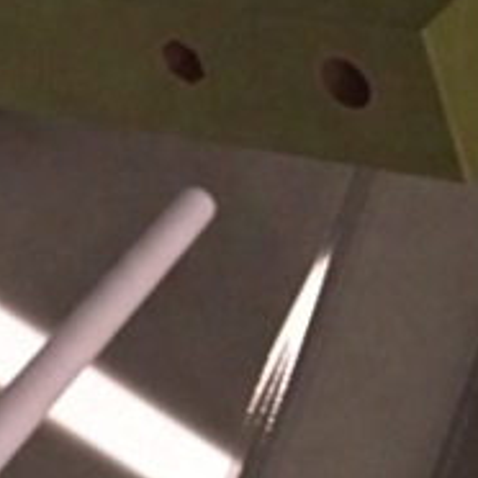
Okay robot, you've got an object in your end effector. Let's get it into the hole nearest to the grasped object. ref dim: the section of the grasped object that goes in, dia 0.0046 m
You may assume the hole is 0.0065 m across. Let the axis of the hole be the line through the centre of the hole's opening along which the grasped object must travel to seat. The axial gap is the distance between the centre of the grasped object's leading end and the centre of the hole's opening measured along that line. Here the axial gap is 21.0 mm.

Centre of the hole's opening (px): (345, 83)
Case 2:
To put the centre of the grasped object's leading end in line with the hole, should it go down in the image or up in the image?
Down
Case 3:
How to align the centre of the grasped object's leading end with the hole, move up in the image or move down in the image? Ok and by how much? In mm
Down, 1.9 mm
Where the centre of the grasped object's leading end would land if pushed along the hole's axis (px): (320, 83)
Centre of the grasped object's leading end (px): (201, 199)
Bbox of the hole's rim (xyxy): [320, 57, 370, 108]
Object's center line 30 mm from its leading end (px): (49, 373)
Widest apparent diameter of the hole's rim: 60 px
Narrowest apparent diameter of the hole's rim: 38 px
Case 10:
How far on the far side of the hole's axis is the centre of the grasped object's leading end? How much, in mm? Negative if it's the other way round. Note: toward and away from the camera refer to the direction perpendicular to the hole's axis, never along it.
3.1
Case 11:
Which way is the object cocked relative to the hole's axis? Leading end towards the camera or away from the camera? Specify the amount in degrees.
Away, 9°
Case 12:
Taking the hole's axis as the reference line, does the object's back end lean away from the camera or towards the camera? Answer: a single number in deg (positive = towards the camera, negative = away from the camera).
9
